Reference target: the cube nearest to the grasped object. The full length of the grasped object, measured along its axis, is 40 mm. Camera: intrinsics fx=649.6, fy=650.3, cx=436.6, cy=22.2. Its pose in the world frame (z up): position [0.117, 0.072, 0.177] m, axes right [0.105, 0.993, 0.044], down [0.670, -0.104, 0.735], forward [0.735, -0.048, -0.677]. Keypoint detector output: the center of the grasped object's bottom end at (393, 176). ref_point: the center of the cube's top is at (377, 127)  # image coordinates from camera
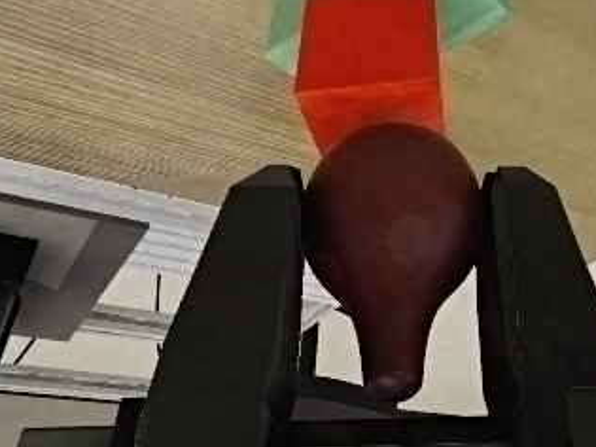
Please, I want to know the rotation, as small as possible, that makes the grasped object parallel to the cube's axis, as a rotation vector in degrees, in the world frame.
[2, 12, 0]
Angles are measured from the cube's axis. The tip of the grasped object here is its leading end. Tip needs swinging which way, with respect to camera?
Toward the camera.
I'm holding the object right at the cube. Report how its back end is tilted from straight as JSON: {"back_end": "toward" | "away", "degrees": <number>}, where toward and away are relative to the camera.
{"back_end": "toward", "degrees": 12}
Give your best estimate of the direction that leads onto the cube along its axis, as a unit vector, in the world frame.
[0.00, 0.00, -1.00]
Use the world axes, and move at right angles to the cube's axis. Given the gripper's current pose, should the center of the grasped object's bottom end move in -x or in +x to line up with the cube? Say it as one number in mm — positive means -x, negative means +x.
-6.1
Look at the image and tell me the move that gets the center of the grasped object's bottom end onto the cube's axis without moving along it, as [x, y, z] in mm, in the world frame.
[6.1, -4.4, 0.0]
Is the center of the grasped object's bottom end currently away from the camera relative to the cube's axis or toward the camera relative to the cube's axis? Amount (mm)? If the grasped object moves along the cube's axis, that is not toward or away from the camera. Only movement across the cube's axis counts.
toward, 6.8 mm
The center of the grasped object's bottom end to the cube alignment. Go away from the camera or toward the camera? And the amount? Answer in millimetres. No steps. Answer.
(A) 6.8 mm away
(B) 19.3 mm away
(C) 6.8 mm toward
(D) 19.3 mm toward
A
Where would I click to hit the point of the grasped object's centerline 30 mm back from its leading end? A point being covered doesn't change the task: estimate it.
(393, 329)
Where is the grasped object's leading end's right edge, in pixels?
(469, 176)
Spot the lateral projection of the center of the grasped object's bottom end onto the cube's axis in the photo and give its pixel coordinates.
(376, 193)
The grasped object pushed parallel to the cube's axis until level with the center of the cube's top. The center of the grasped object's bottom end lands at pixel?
(393, 108)
